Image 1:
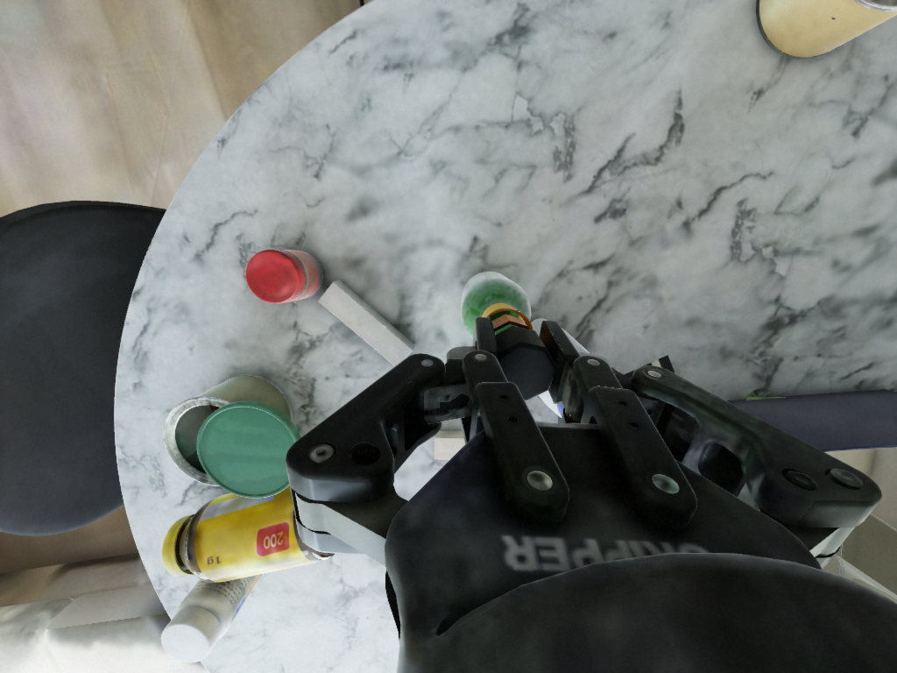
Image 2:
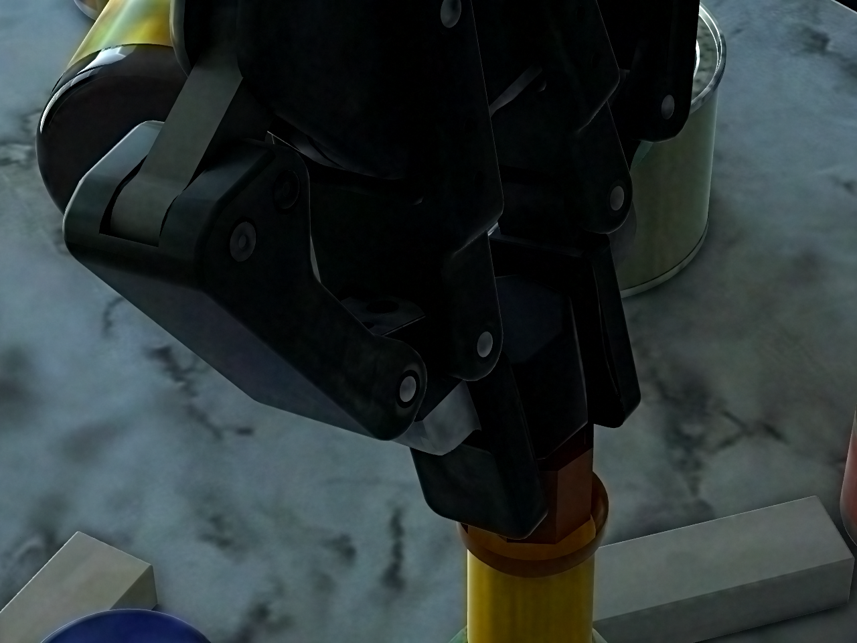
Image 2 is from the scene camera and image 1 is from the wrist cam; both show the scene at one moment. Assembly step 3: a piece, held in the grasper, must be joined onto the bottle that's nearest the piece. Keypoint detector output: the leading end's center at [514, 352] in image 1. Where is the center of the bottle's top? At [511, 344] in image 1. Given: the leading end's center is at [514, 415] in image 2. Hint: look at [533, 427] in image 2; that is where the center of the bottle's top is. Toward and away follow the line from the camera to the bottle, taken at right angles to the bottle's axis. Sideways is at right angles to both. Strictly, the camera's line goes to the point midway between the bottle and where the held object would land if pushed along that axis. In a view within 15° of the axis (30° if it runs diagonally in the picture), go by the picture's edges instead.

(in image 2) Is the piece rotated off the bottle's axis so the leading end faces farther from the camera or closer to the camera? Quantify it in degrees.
2° closer
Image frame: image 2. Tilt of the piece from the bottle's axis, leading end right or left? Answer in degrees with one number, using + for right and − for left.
9
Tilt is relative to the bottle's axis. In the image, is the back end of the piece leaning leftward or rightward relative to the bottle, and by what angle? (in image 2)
Leftward, 9°
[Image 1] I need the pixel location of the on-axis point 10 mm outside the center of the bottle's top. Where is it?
[514, 350]
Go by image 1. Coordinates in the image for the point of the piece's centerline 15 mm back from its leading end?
[520, 366]
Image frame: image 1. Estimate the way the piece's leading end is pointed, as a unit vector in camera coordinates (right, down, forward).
[-0.01, -0.37, 0.93]
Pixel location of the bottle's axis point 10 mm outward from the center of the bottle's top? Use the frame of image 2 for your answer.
[534, 385]
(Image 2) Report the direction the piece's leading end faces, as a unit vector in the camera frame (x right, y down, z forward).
[0.17, 0.75, 0.64]
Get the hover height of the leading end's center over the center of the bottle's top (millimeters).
2.4
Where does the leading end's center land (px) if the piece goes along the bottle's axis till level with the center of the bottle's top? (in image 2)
[514, 425]
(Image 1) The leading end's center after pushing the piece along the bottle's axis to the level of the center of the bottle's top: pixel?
[513, 350]
